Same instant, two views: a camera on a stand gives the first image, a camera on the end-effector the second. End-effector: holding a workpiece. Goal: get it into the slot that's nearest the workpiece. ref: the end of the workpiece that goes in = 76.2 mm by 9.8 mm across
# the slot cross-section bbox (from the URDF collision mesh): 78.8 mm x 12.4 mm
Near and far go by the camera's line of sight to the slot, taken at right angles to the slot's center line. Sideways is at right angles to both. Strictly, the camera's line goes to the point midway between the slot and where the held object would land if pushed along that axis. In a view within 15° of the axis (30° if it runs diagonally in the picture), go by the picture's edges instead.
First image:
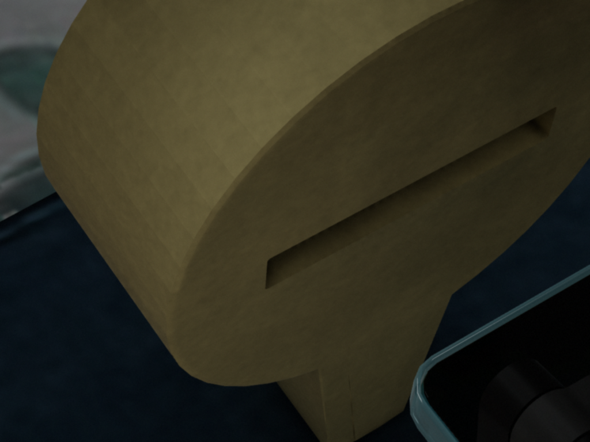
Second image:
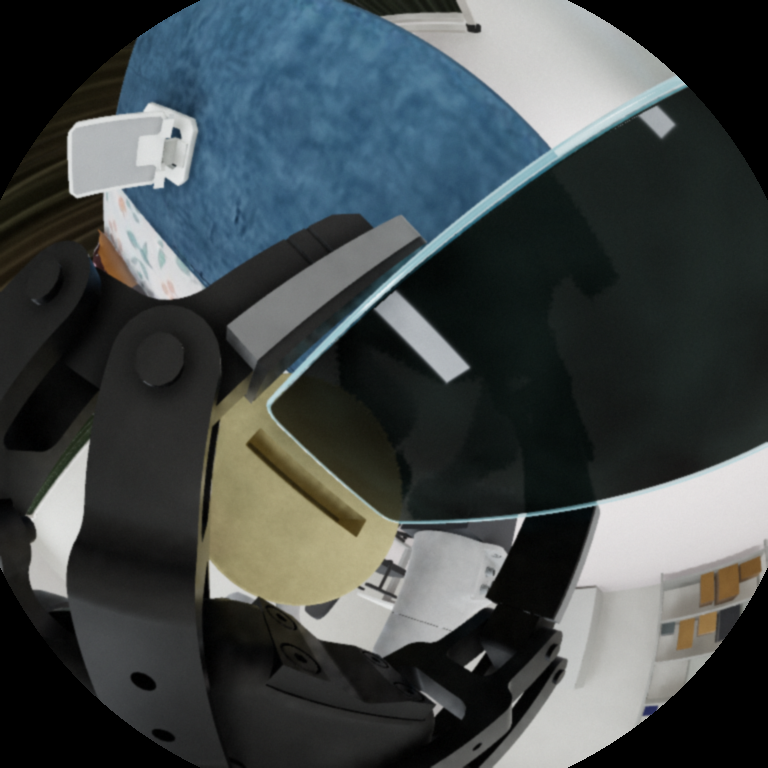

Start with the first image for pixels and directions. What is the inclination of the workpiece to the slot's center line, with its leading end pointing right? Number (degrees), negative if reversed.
-1

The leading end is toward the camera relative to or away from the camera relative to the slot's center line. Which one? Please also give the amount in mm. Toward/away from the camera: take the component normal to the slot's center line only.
7 mm away

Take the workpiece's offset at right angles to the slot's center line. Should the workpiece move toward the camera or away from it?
toward

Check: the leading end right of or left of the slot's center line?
right

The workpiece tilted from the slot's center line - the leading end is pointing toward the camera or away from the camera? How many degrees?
1° away
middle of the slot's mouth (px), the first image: (414, 196)
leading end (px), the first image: (535, 304)
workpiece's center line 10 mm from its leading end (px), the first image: (564, 337)
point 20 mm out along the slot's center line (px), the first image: (467, 260)
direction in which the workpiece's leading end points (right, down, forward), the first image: [-0.56, -0.70, 0.45]
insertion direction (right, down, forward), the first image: [-0.55, -0.71, 0.43]
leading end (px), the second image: (334, 464)
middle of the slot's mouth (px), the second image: (309, 487)
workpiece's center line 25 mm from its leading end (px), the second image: (368, 455)
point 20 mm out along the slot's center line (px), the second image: (327, 484)
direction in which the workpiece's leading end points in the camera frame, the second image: [-0.61, 0.35, 0.72]
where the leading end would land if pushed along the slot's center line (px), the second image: (302, 472)
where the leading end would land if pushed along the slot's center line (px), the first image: (440, 190)

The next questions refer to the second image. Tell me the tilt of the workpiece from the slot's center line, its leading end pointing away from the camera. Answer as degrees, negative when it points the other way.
+1

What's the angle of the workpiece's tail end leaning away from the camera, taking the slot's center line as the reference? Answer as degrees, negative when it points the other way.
-1
